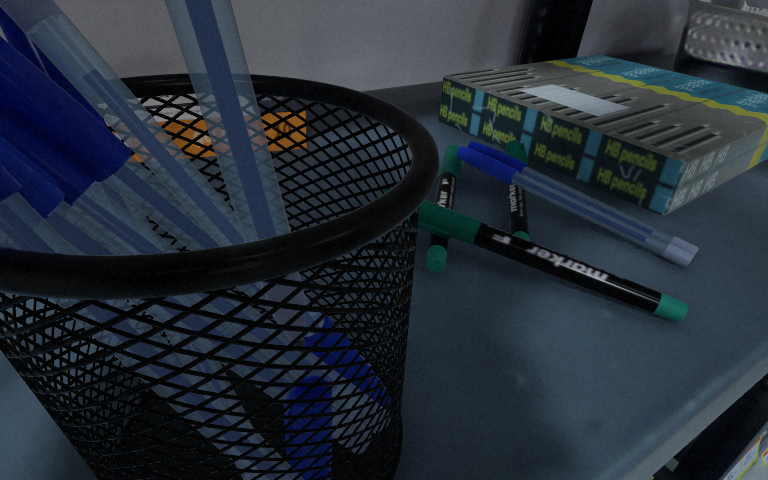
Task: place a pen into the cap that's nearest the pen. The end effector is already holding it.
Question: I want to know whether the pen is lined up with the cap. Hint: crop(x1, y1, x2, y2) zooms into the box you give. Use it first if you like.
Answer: crop(210, 210, 480, 480)
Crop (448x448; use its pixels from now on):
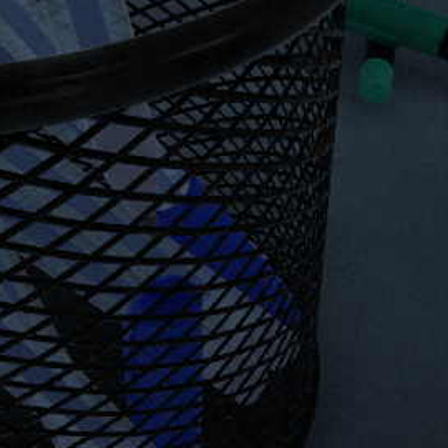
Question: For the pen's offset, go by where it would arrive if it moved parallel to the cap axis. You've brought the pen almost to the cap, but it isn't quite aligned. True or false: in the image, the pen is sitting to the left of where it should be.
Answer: True
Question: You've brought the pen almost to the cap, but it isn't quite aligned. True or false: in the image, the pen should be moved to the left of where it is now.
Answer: False
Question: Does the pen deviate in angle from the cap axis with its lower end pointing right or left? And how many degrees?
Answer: Right, 9.5 degrees
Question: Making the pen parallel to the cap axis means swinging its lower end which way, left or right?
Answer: Left
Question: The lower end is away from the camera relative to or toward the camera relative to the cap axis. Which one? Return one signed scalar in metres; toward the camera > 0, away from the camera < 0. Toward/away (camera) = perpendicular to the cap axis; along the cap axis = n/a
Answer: 0.0050
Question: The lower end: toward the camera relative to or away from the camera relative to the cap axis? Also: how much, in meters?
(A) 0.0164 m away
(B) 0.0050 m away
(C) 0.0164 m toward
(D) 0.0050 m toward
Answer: D
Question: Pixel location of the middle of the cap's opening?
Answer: (167, 300)
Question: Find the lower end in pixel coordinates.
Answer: (154, 244)
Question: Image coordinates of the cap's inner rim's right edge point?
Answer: (196, 297)
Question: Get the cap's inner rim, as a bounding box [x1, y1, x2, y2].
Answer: [139, 278, 195, 323]
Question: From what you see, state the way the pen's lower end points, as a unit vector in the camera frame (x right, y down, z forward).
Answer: [0.10, 0.82, 0.56]
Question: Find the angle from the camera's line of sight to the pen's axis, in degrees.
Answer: 44.2 degrees
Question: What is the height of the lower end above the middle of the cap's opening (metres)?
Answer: 0.0159 m
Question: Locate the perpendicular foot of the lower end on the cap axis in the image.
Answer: (164, 213)
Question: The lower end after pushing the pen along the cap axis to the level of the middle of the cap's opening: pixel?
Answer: (158, 331)
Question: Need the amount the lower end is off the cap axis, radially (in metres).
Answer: 0.0052 m
